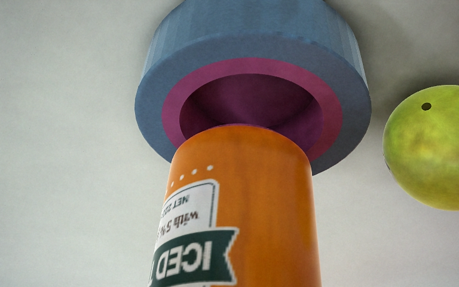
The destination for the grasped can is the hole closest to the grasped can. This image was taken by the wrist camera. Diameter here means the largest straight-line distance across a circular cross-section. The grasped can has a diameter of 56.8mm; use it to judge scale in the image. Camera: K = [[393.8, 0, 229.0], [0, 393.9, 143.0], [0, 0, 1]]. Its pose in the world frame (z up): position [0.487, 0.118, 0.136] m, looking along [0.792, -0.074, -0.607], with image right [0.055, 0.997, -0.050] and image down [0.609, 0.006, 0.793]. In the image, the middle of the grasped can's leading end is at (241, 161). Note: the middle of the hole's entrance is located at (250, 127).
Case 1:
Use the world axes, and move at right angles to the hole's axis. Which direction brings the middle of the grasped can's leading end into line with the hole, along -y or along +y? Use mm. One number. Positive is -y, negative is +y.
-3.8
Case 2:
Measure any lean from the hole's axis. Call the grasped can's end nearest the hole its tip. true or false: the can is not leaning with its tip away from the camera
false
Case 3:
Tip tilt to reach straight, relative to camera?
2.3° toward the camera.
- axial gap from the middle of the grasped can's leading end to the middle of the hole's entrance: 12.5 mm
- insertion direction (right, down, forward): [0.05, -0.79, 0.61]
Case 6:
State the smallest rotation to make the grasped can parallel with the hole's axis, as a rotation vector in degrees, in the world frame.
[0, 2, 0]
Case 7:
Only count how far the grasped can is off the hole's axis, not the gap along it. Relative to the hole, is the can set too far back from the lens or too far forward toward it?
Too far back from the lens, 7.8 mm.
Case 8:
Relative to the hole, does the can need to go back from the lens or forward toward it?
Forward toward the lens, 7.8 mm.
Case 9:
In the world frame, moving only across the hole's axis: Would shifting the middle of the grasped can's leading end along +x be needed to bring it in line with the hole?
no
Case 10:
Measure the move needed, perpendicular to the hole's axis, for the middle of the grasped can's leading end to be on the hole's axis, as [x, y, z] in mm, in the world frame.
[-7.6, 3.8, 0.0]
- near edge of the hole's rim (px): (253, 73)
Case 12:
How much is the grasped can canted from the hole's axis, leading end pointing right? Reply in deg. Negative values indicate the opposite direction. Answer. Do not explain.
0.5
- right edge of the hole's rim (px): (322, 129)
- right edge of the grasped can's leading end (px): (300, 164)
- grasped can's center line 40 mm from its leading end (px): (236, 252)
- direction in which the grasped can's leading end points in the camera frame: [0.06, -0.77, 0.64]
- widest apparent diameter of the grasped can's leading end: 118 px
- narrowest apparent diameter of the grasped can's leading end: 71 px
